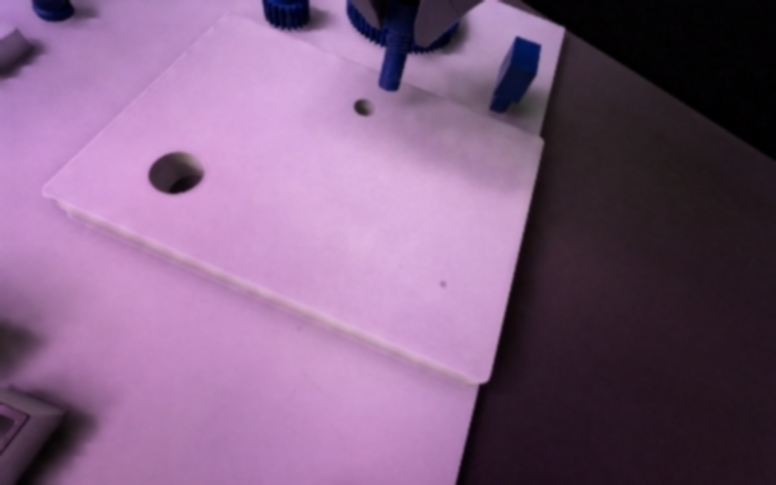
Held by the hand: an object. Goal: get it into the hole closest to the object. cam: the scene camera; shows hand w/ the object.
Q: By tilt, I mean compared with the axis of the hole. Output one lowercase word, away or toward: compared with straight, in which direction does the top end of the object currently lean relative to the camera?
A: away
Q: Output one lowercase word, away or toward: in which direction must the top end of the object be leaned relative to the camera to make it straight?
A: toward
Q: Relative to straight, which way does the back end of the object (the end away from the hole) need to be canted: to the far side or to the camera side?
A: Camera side
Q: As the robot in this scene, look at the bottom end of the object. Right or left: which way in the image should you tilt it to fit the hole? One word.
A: right
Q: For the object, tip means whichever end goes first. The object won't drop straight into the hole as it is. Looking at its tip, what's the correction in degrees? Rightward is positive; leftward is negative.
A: +4°
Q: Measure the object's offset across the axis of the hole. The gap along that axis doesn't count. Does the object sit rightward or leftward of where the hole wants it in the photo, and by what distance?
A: Rightward, 8 mm
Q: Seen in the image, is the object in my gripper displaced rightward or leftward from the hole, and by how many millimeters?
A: Rightward, 8 mm
